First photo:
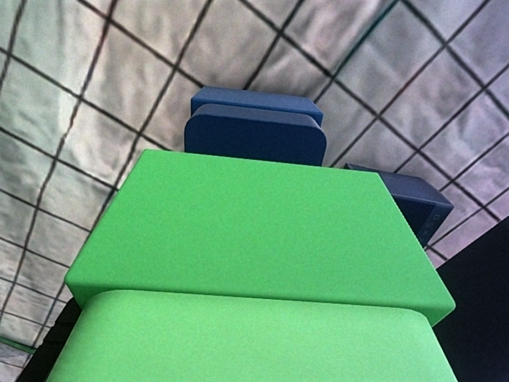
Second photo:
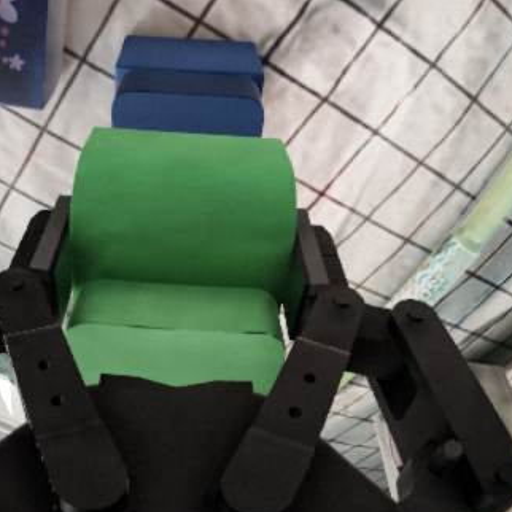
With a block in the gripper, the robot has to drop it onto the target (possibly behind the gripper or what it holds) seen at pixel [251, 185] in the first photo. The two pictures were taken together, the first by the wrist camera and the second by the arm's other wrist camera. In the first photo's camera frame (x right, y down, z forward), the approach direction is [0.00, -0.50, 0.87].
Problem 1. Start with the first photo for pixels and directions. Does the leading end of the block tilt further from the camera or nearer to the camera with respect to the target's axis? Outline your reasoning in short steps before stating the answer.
Leading end at [251, 237]
30 mm back along its center line: [249, 330]
If it were straight, that would be at [251, 319]
The difference has a component of 13.1 px further from the camera
At about 2.53 px/mm, that's 13.1 / 2.53 = 5.2 mm
Its tail end leans asin(5.2 / 30) = 10° that way, so its leading end points nearer to the camera
Answer: nearer

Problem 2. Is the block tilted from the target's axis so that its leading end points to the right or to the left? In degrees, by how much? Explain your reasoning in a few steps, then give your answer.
Leading end at [251, 237]
30 mm back along its center line: [249, 330]
If it were straight, that would be at [251, 319]
The difference has a component of 1.0 px to the left
At about 4.1 px/mm, that's 1.0 / 4.1 = 0.2 mm
Its tail end leans asin(0.2 / 30) = 0° that way
Answer: 0 degrees
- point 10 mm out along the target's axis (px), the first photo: [250, 196]
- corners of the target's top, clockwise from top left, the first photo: [182, 110], [332, 127], [302, 241], [185, 231]
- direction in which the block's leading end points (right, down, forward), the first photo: [0.01, -0.64, 0.77]
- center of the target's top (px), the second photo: [185, 159]
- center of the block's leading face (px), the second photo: [181, 216]
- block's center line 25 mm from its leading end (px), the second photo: [180, 256]
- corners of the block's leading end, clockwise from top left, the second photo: [92, 125], [282, 138], [259, 290], [93, 279]
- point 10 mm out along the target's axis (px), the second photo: [184, 173]
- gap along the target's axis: 36.3 mm
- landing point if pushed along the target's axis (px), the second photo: [183, 158]
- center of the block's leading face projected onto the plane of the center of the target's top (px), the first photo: [252, 186]
